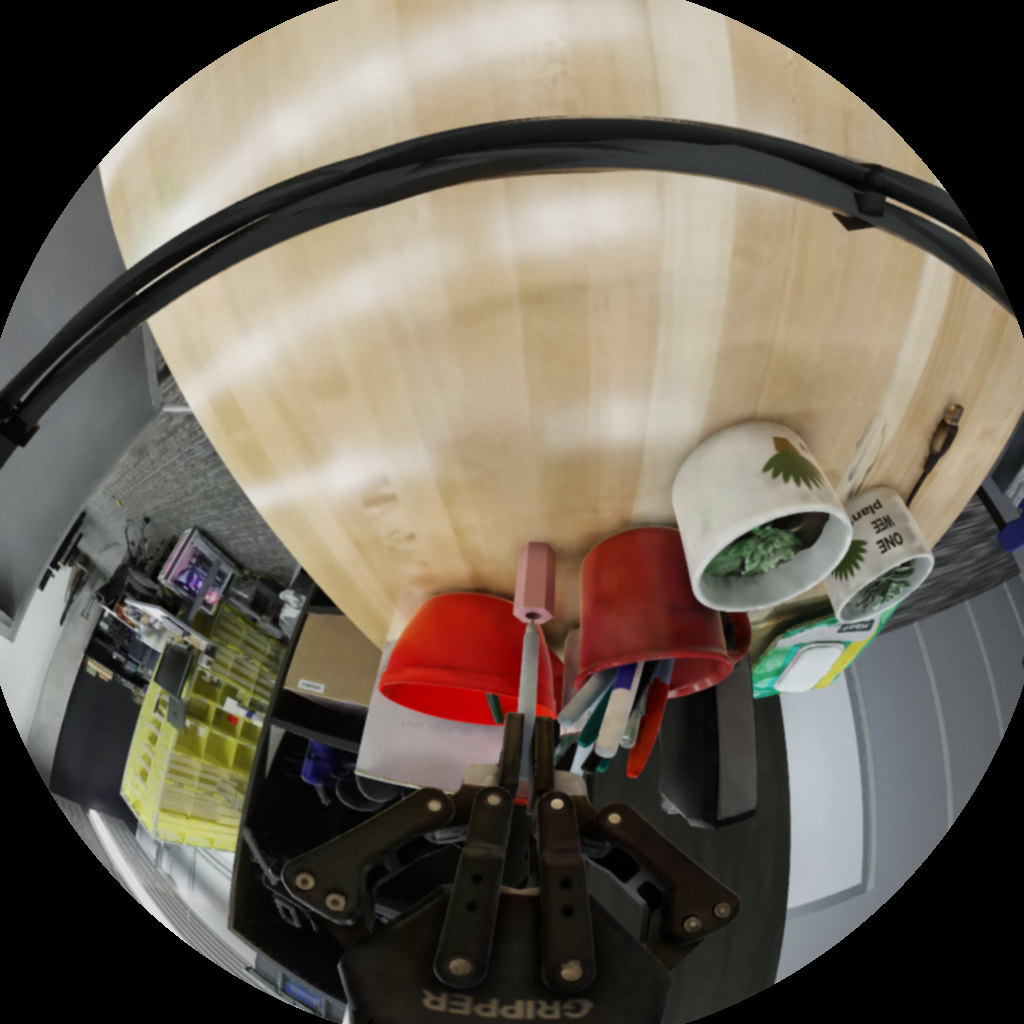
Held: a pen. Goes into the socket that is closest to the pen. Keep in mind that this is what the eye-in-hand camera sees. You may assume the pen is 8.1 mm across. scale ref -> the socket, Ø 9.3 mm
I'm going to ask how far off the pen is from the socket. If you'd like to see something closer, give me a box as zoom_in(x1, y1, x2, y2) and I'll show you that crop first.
zoom_in(490, 580, 590, 680)
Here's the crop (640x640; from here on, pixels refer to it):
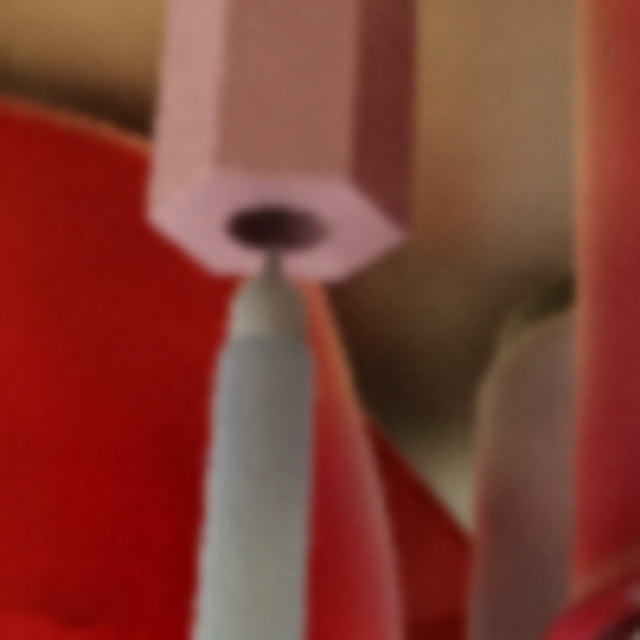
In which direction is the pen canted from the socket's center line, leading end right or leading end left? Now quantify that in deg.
Left, 1°
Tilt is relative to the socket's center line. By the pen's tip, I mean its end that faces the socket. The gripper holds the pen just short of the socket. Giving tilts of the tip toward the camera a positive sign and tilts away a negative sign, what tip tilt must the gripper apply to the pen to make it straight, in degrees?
+19°
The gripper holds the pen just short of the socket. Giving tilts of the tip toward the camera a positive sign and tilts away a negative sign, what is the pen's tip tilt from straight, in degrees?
-19°
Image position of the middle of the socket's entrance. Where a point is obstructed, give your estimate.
(278, 230)
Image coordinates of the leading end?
(273, 245)
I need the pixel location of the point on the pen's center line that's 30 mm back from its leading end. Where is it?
(257, 514)
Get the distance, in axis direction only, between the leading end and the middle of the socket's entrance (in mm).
1 mm
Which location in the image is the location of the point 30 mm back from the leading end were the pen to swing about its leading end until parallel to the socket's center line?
(248, 571)
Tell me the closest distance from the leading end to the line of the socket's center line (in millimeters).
0 mm
